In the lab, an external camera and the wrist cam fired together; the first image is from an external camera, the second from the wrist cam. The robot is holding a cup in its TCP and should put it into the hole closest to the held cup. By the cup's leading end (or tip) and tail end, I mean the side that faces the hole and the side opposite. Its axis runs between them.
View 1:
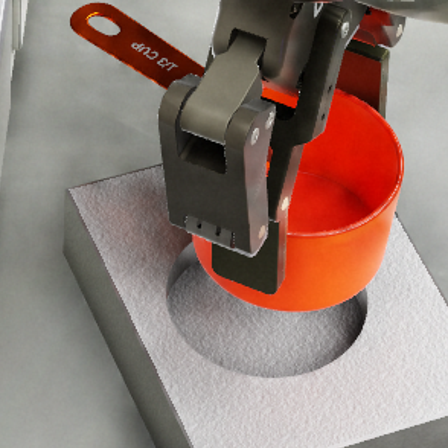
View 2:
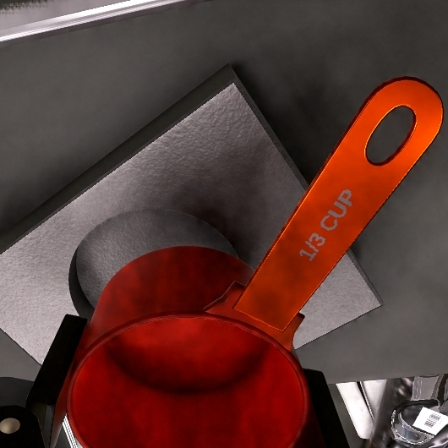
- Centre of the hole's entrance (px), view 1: (267, 296)
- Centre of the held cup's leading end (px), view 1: (288, 241)
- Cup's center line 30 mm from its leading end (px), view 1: (296, 177)
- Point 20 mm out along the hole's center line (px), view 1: (271, 256)
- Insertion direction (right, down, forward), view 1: [-0.09, 0.63, 0.78]
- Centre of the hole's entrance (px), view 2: (156, 289)
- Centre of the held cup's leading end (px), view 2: (186, 322)
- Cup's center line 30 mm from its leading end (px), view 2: (186, 387)
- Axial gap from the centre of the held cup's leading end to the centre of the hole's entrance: 15.6 mm
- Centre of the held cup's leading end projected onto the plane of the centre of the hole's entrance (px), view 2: (187, 296)
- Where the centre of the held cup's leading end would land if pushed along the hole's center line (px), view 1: (284, 272)

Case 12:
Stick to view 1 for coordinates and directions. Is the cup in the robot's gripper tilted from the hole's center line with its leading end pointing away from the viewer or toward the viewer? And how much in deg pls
Toward, 1°

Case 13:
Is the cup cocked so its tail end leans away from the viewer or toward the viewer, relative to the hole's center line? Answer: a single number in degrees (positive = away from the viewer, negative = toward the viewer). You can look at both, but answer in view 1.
1

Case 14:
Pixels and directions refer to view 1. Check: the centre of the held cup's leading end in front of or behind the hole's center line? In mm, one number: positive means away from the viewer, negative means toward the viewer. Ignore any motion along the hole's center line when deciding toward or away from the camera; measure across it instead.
10.7

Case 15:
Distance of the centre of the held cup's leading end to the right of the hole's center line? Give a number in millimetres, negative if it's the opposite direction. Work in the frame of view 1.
4.6

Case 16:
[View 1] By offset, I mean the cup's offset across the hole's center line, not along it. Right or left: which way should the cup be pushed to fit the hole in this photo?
It should be pushed to the left.

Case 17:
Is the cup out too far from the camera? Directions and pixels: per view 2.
Yes

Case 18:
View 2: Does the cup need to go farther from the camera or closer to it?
Closer to the camera, by 2.2 mm.

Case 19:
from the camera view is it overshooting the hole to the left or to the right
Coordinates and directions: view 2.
to the right

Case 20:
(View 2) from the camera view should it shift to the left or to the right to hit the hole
to the left
